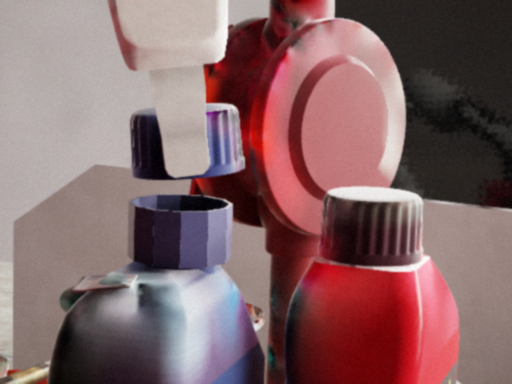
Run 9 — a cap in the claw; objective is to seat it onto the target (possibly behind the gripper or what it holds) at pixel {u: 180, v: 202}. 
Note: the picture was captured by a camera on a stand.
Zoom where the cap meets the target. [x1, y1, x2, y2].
[80, 70, 310, 300]
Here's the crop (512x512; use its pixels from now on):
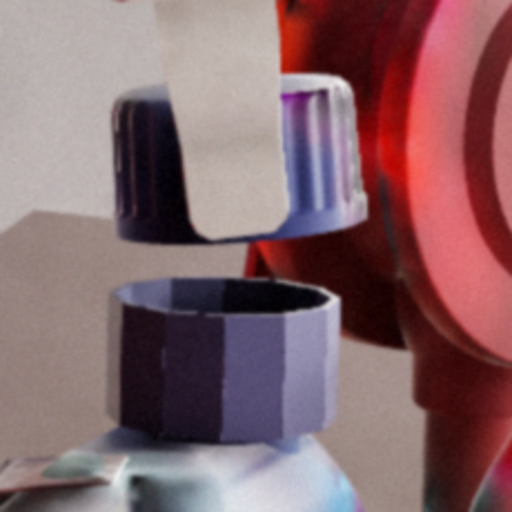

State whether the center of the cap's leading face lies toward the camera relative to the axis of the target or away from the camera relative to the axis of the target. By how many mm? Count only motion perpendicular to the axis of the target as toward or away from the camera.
Hard to tell from this view: probably between 16.0 mm away and 26.0 mm away. I'd look again from closer, or from another side.

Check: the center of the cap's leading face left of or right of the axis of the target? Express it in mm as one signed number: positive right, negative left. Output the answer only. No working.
2.7

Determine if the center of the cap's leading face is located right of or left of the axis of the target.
right

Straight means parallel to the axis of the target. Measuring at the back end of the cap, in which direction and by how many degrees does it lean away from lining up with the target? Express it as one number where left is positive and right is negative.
+6°

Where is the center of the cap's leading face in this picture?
(241, 224)

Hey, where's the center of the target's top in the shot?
(224, 295)

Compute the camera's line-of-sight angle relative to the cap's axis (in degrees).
82 deg

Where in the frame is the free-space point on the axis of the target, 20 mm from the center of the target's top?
(227, 187)

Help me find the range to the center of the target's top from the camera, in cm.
51.4 cm

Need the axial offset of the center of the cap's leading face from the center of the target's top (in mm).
10.2 mm

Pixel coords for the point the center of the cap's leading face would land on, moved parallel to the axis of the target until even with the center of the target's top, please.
(239, 276)

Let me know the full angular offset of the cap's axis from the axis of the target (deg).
6 deg
